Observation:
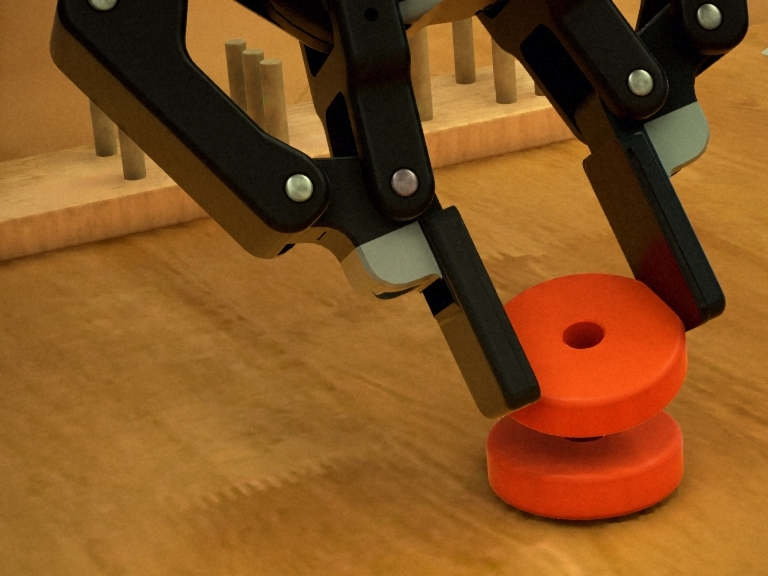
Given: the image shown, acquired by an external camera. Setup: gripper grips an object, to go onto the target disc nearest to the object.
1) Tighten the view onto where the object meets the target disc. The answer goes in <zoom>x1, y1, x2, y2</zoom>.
<zoom>348, 156, 768, 576</zoom>
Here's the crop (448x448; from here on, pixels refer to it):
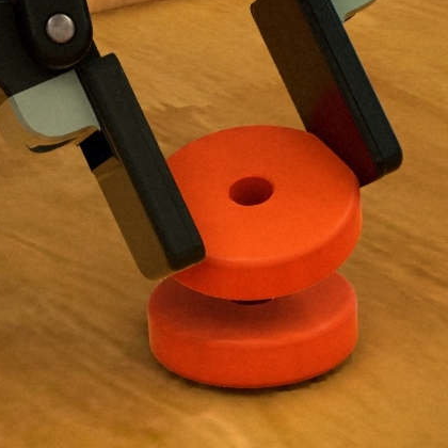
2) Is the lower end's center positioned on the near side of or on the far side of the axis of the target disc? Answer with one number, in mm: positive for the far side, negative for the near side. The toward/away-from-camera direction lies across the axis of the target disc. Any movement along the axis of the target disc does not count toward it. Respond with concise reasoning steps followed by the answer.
Lower end at (255, 230), target disc at (251, 294)
Gap along the axis ≈ 13.2 mm
Pushed straight on, it lands at (258, 297)
Its miss has a component of 3.4 px to the near side
Scale that way ≈ 2.39 px/mm
Offset = 3.4 / 2.39 = 1.4 mm
Answer: -1.4
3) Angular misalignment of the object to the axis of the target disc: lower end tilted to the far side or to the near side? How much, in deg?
18 degrees to the far side
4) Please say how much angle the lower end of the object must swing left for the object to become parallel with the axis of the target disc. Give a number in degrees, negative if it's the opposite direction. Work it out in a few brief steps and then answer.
Lower end at (255, 230)
10 mm back along its center line: (250, 187)
If it were straight, that would be at (253, 178)
The difference has a component of 3.2 px left
At about 5.74 px/mm, that's 3.2 / 5.74 = 0.6 mm
Its top leans asin(0.6 / 10) = 3° that way, so its lower end points right
Answer: 3
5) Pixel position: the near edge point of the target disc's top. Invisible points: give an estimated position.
(253, 341)
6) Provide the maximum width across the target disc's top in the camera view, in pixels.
208
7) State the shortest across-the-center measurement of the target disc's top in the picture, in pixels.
89
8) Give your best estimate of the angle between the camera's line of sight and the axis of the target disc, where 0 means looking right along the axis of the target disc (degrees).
65
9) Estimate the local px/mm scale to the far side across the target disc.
2.4
